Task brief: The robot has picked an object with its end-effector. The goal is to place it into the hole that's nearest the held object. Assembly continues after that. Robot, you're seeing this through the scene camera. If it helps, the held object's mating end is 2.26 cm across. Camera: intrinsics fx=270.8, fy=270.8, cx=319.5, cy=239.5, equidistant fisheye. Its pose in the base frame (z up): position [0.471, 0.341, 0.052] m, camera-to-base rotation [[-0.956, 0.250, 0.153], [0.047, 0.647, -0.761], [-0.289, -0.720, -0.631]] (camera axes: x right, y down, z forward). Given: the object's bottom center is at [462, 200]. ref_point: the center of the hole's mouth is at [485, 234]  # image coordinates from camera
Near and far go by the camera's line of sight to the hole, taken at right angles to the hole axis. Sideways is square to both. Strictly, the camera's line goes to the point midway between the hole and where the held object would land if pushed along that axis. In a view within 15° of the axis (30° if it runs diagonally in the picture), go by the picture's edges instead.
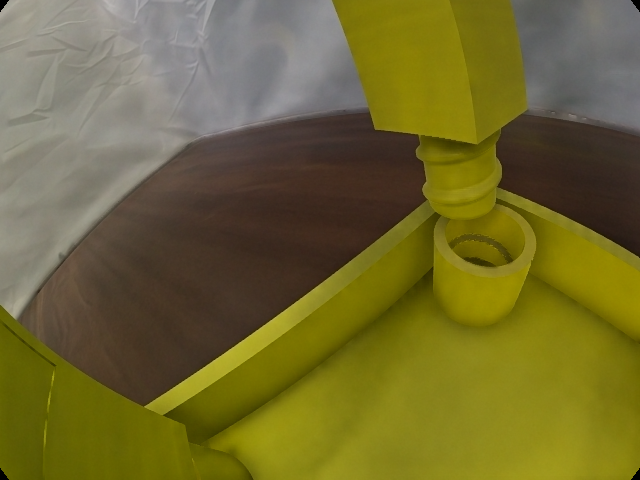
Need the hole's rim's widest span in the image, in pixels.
81 px

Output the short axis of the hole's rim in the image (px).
57 px

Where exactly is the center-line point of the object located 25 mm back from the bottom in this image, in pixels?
[454, 117]

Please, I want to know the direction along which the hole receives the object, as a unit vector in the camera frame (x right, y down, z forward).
[0.29, 0.72, 0.63]

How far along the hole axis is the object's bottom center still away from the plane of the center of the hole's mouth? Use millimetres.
7.0 mm

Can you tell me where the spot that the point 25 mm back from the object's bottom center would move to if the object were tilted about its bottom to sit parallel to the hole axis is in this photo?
[461, 118]

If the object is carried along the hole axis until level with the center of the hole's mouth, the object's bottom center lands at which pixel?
[461, 218]

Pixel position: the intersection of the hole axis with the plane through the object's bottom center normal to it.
[488, 215]

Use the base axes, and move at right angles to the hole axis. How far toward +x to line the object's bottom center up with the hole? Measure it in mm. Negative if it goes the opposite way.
-3.8

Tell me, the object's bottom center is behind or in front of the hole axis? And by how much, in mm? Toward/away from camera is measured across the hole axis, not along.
Behind, 5.9 mm

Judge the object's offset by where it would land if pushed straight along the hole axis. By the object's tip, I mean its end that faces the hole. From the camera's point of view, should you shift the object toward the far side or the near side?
The near side

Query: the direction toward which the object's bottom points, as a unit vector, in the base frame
[-0.04, 0.08, -1.00]

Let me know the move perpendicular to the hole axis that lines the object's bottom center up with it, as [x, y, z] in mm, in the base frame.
[-3.8, 9.2, 0.0]

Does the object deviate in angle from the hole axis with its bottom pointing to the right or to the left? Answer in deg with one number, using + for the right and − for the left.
4

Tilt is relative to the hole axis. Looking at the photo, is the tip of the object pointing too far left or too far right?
It's pointing too far right.

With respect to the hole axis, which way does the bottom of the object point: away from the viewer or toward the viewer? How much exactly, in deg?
Toward, 3 degrees

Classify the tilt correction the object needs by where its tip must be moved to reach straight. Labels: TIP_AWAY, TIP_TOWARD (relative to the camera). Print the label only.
TIP_AWAY

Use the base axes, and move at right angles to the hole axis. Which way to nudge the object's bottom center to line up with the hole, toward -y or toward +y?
+y

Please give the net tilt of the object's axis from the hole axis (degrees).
5 degrees
